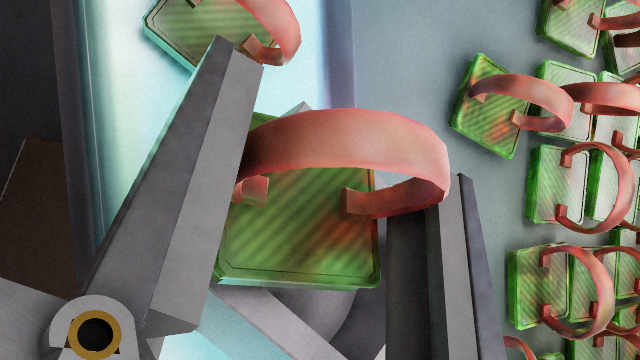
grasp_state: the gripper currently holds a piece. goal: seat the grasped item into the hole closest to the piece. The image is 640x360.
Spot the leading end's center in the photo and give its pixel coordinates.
(286, 208)
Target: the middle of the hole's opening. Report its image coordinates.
(344, 260)
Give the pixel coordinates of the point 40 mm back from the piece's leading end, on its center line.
(374, 156)
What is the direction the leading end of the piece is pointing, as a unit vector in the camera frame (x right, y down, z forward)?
[-0.50, 0.30, 0.81]
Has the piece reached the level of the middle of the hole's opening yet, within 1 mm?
no
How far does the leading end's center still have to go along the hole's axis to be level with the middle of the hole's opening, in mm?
6.1 mm
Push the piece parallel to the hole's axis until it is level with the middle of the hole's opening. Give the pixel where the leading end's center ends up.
(275, 212)
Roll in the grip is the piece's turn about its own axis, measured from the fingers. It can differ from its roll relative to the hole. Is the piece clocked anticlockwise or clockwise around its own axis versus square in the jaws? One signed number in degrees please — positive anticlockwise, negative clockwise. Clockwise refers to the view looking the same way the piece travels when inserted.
17
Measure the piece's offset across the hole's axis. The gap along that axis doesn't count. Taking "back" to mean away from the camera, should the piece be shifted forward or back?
back
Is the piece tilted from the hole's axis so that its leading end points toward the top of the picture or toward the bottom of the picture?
down
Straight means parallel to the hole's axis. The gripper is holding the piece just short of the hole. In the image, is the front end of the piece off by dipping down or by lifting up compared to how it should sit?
down
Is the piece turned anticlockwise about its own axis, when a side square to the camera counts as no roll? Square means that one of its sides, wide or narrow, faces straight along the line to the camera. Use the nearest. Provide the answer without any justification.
no
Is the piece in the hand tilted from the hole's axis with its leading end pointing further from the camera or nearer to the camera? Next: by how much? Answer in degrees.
further, 2 degrees
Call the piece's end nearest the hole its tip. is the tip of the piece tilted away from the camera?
yes
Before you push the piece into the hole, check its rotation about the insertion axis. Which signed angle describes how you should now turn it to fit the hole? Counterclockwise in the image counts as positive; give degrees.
-34°
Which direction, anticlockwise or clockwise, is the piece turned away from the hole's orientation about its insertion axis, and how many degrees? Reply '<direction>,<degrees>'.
anticlockwise,34
